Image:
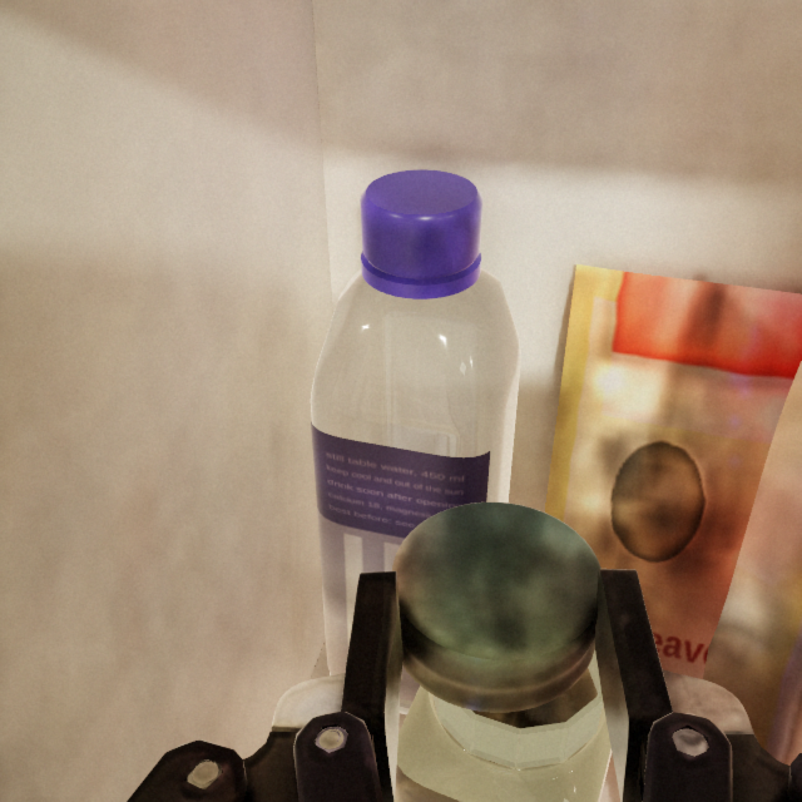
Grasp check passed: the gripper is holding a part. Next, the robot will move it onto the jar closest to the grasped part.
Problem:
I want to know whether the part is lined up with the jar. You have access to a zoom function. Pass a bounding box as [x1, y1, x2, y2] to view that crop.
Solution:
[290, 402, 690, 802]
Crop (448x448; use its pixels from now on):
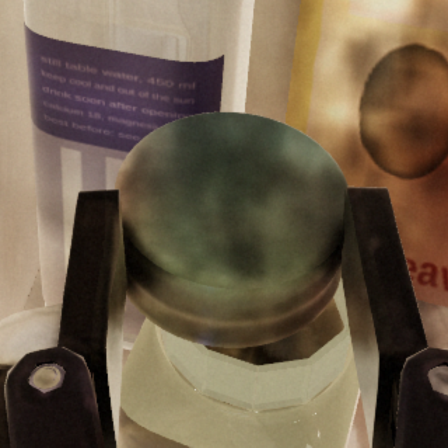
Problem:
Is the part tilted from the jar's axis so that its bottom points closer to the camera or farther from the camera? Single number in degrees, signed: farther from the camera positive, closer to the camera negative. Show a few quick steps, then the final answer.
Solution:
If it were straight, the part would be seen about 40° from end-on
It's seen about 41° from end-on
Its top leans 41 - 40 = 1° farther from the camera, so its bottom points closer to the camera
=> -1
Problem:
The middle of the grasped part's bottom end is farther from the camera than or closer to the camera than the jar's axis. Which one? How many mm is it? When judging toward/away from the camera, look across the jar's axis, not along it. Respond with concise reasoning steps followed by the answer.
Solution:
Bottom at [226, 247], jar at [257, 281]
Gap along the axis ≈ 6.5 mm
Pushed straight on, it lands at [224, 269]
Its miss has a component of 8.3 px farther from the camera
Scale that way ≈ 4.17 px/mm
Offset = 8.3 / 4.17 = 2.0 mm
=> 2.0 mm farther
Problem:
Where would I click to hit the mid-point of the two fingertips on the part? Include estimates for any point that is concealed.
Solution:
[231, 229]
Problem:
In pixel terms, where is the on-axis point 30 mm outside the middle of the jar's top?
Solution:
[269, 174]
